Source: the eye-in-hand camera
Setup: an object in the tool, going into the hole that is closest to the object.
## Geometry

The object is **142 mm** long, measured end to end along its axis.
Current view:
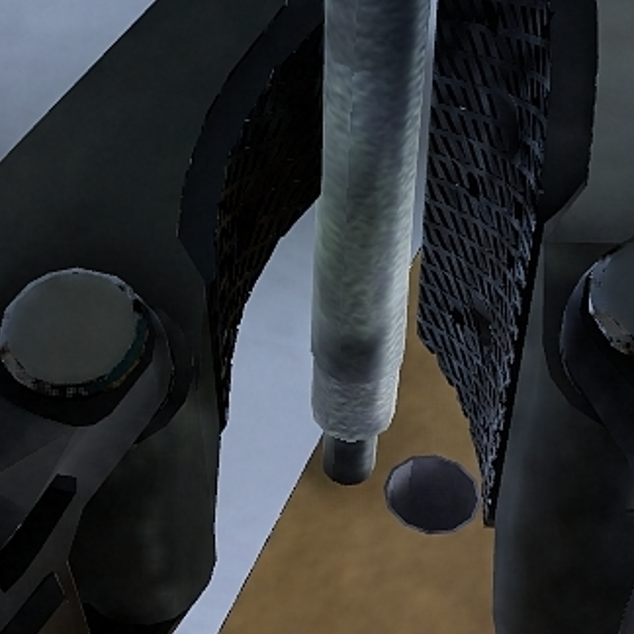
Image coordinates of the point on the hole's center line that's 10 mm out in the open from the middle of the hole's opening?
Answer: [441, 436]
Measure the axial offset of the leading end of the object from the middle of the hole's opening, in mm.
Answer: 2
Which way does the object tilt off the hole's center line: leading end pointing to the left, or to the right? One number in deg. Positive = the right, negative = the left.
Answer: 1
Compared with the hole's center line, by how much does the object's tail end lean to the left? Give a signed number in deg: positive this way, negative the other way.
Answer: 1
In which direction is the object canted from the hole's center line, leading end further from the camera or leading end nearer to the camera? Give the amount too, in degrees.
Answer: 3° further
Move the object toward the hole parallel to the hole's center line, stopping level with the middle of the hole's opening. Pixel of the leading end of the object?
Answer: [347, 474]
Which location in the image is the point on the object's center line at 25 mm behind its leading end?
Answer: [359, 320]
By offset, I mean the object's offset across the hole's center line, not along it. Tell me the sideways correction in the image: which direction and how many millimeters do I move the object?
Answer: Right, 10 mm
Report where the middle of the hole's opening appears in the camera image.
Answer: [432, 493]
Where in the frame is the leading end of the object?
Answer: [348, 463]
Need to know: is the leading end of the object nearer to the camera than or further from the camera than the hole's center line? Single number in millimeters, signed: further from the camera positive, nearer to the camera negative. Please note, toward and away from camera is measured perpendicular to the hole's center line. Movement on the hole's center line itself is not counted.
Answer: 1
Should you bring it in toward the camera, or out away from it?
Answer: In toward the camera
